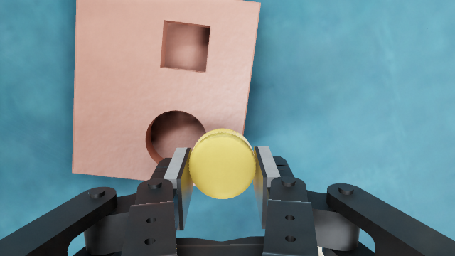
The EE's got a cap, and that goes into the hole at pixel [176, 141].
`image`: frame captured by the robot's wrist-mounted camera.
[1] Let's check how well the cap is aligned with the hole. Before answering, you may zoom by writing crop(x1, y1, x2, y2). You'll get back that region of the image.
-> crop(80, 26, 310, 256)
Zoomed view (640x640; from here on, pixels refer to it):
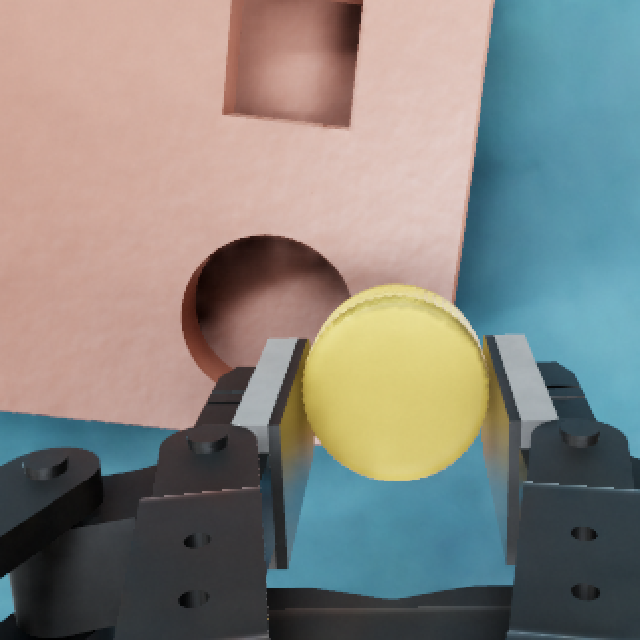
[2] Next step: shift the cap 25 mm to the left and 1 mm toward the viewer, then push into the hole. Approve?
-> Not yet. Swing the cap's tail end 2 degrees to the right and 7 degrees away from the viewer, pivoting on its leading end. Then make that move, and slide it straight in.
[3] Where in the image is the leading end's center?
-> [396, 369]
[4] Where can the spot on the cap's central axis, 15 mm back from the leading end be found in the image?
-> [396, 385]
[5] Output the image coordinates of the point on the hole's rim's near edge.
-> [287, 237]
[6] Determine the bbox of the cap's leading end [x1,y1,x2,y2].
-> [311, 284, 482, 453]
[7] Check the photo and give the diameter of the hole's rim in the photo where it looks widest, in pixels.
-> 174 px
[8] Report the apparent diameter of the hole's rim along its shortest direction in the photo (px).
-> 165 px
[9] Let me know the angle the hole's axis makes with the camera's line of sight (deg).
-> 16 degrees
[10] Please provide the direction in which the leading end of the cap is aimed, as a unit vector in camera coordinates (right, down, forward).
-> [-0.01, -0.07, 1.00]
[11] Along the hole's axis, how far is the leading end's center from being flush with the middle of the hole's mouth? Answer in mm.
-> 7 mm
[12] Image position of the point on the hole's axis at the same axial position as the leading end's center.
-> [262, 329]
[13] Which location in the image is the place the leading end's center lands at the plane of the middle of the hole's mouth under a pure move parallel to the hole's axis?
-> [396, 358]
